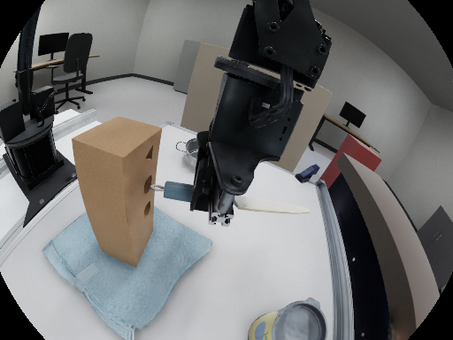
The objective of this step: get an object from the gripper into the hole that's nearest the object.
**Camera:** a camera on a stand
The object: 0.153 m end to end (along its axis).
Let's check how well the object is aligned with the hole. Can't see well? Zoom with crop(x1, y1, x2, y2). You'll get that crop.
crop(130, 150, 230, 250)
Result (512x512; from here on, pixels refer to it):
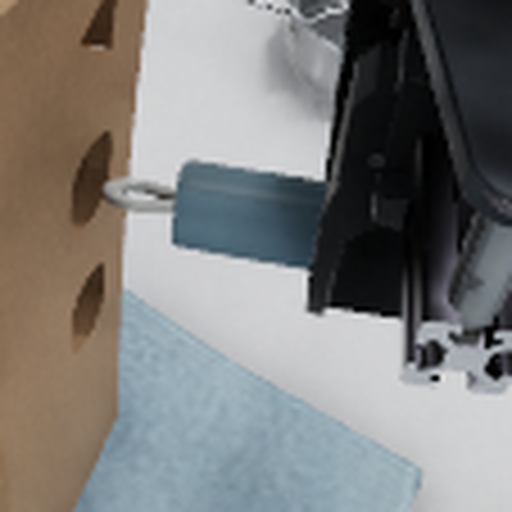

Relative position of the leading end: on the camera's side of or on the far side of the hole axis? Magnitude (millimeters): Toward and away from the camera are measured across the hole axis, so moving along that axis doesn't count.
Can't tell exactly from this view: probably between 4 mm to the camera's side and 6 mm to the far side. A closer look or another angle would help.

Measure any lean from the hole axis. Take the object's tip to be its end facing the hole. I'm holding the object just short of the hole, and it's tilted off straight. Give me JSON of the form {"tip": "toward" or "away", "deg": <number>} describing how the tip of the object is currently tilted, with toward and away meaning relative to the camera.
{"tip": "toward", "deg": 4.9}

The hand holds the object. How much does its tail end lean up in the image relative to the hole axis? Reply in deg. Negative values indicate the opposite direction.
+7.7

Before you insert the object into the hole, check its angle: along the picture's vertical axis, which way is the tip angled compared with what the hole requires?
Down
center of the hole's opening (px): (91, 183)
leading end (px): (102, 187)
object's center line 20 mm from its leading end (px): (221, 210)
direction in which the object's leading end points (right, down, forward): [-0.96, -0.18, -0.21]
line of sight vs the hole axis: 72.0°
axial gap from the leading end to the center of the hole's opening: 2 mm
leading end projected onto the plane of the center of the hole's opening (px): (91, 183)
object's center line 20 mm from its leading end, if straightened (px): (216, 226)
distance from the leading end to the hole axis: 0 mm
